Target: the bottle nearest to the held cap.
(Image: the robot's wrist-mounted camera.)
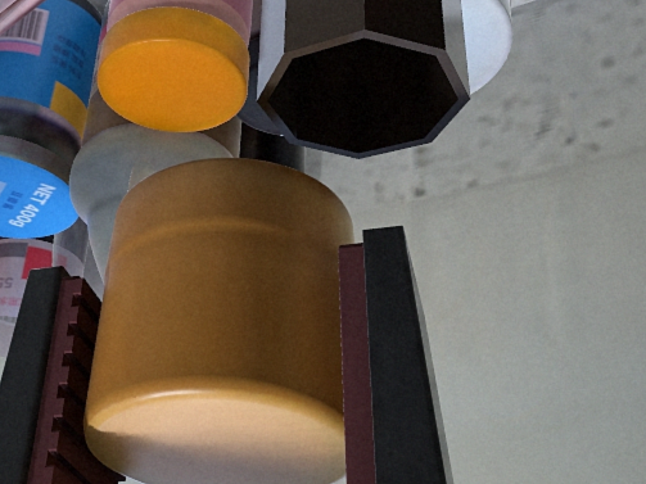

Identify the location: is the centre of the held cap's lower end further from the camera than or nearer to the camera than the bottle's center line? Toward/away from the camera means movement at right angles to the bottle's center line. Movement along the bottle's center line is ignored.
Further
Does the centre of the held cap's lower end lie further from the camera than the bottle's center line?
Yes
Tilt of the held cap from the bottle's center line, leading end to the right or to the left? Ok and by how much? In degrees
Left, 1°
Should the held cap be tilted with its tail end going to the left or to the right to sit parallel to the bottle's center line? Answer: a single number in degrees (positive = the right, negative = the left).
-1
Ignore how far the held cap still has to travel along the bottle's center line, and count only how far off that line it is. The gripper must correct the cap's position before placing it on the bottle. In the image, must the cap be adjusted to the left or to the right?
To the right
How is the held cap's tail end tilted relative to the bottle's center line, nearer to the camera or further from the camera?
Nearer
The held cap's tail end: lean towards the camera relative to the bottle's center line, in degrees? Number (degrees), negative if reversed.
5
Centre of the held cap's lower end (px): (232, 230)
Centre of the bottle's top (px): (361, 101)
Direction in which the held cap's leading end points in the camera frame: [0.08, -0.79, 0.61]
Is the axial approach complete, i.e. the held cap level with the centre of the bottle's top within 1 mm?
No
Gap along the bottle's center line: 14.9 mm
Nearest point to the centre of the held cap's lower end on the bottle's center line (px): (363, 194)
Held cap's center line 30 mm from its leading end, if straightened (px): (218, 444)
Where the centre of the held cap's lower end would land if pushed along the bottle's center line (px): (238, 142)
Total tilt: 6°
